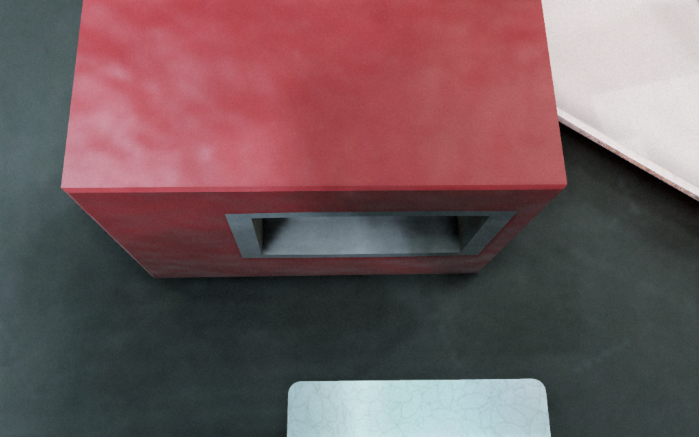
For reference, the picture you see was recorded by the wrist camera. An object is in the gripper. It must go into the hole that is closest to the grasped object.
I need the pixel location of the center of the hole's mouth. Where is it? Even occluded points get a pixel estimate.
[366, 237]

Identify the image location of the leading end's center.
[412, 387]

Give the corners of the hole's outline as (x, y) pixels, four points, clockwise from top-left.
[251, 217], [490, 215], [460, 252], [262, 255]

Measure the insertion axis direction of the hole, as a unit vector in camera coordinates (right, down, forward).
[-0.03, -0.95, 0.31]

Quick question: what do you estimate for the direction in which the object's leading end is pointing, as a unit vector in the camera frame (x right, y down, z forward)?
[0.00, -0.94, 0.35]

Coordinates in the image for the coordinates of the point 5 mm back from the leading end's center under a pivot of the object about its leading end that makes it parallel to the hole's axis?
[414, 418]

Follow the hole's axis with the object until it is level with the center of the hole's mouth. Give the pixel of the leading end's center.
[403, 229]

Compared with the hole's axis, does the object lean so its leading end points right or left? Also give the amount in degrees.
Right, 1°

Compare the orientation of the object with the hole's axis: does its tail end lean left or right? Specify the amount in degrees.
Left, 1°

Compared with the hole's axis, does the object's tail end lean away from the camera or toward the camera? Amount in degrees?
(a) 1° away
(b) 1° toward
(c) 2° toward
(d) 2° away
c

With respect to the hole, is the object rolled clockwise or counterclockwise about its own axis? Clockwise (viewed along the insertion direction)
Counterclockwise

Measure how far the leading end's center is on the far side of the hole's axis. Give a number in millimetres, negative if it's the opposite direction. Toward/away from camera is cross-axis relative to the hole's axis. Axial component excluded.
-3.6

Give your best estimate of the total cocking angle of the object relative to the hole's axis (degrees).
3°
